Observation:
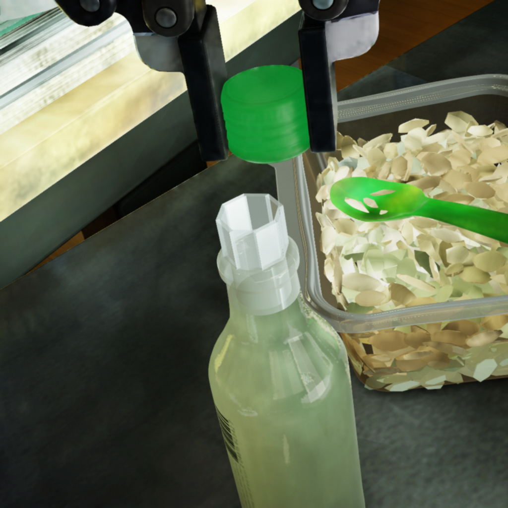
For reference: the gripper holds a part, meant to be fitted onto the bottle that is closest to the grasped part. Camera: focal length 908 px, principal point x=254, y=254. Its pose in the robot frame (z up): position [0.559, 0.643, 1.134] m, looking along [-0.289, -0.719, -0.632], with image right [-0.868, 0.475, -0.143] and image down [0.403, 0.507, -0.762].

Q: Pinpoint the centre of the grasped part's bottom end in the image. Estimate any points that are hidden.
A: x=273, y=142
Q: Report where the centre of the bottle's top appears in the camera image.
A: x=249, y=212
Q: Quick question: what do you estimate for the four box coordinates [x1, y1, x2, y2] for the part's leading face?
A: [229, 119, 318, 166]
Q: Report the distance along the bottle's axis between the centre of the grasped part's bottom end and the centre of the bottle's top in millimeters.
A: 22.8 mm
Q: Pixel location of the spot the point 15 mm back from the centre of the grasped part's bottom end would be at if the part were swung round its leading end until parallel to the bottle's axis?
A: x=266, y=95
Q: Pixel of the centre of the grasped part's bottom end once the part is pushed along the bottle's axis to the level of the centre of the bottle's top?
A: x=283, y=207
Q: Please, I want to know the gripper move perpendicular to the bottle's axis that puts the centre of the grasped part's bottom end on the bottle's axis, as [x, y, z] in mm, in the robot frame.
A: [9.2, -4.3, 0.0]
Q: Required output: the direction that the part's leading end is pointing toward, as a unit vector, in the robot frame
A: [0.01, 0.04, -1.00]
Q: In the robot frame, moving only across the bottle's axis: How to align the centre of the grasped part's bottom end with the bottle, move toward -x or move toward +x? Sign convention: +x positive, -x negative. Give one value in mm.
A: 9.2
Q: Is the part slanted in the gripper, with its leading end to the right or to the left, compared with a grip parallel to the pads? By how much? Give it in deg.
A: Right, 1°
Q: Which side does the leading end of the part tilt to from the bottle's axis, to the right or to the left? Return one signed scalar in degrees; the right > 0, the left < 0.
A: 0
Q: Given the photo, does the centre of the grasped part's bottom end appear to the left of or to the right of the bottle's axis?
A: Right
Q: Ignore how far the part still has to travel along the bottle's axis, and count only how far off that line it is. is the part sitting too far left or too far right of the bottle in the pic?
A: too far right
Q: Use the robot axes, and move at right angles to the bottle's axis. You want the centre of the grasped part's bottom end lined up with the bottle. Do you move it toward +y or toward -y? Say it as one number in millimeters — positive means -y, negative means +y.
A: 4.3
